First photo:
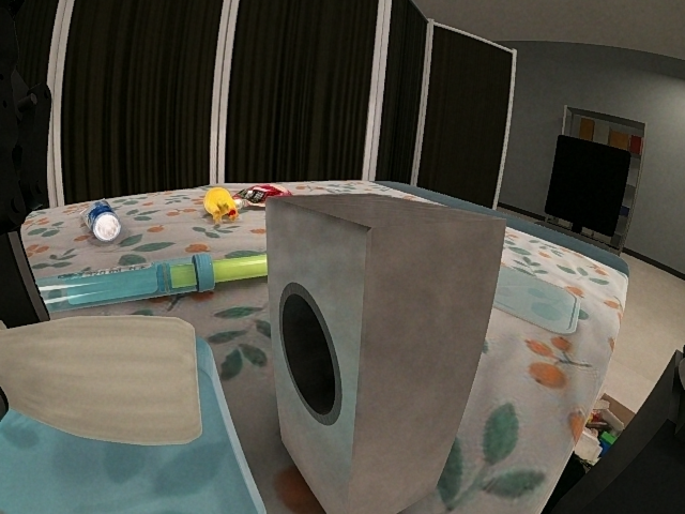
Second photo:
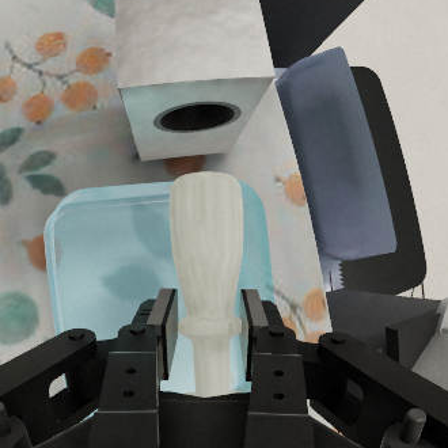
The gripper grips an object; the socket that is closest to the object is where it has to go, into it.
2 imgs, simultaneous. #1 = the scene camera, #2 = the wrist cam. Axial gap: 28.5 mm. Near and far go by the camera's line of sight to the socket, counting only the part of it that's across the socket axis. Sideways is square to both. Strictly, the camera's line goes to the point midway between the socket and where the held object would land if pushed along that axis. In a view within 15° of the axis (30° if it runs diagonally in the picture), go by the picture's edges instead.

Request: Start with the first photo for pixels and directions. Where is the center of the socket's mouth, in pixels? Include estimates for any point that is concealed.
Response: (304, 355)
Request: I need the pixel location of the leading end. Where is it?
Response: (197, 380)
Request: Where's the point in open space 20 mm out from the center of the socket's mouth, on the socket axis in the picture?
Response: (230, 372)
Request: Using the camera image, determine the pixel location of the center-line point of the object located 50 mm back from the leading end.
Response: (17, 369)
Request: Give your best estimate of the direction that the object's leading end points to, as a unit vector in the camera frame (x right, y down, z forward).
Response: [0.90, 0.04, 0.43]
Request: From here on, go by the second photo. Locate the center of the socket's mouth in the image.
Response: (197, 118)
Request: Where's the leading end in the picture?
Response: (205, 181)
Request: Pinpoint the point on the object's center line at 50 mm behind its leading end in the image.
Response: (209, 299)
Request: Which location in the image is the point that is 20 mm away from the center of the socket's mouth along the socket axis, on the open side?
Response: (202, 161)
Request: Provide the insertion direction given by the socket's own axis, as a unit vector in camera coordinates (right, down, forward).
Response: [-0.13, -0.99, 0.05]
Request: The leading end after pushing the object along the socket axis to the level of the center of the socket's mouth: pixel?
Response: (197, 118)
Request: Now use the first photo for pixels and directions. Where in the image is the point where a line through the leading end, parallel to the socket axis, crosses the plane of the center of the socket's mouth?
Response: (304, 356)
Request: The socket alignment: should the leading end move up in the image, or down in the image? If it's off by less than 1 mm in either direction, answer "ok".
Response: ok
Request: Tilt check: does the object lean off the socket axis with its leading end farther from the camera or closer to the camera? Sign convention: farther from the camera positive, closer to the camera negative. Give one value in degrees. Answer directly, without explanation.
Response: -1
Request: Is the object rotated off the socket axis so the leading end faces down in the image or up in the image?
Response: down
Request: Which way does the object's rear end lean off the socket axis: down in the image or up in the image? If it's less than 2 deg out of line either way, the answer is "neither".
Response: up
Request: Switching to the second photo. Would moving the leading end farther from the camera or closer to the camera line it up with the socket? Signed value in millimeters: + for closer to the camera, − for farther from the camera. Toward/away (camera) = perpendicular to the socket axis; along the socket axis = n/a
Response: 0.3
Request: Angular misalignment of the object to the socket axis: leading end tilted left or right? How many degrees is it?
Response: right, 5 deg
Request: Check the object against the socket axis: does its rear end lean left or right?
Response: left
